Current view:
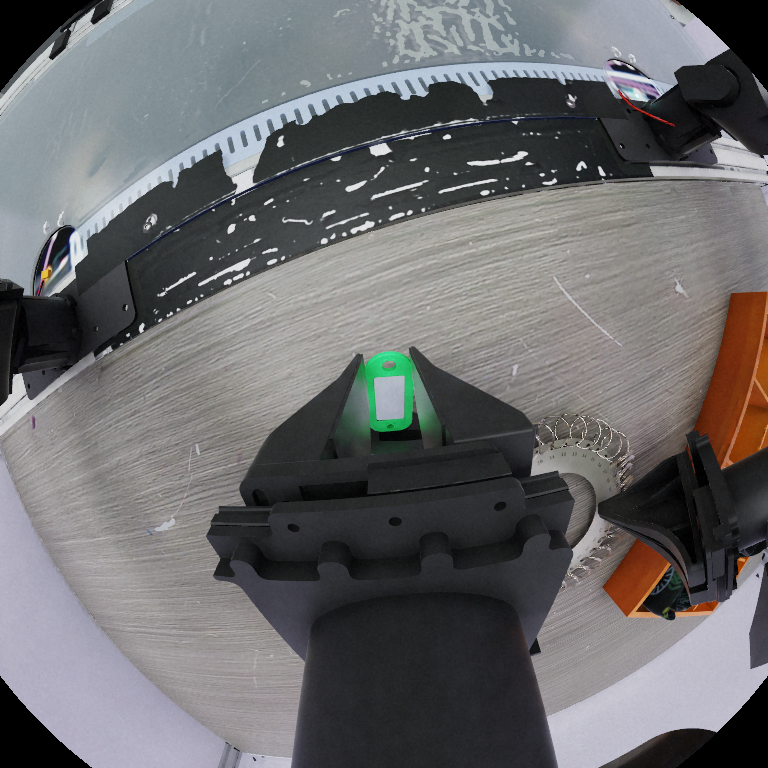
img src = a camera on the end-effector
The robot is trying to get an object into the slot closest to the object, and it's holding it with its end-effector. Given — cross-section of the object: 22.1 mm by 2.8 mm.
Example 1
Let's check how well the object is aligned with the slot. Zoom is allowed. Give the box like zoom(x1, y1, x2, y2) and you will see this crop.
zoom(350, 330, 490, 470)
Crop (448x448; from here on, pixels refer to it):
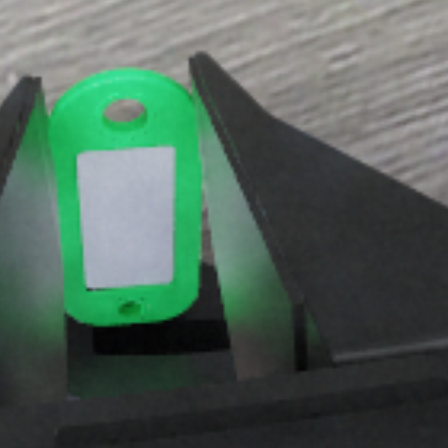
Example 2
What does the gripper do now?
Twist the object 2.6 degrees clockwise, as seen from its rear end. Shift the object 6.8 mm right. Then push it straight in.
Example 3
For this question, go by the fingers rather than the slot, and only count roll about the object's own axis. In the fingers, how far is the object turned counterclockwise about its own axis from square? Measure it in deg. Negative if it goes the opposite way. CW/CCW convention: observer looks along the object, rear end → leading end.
1.8
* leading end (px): (130, 319)
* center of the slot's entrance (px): (171, 337)
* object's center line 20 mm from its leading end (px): (127, 232)
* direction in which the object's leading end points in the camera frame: [0.03, 0.75, 0.66]
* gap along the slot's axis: 5.2 mm
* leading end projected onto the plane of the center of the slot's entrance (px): (130, 339)
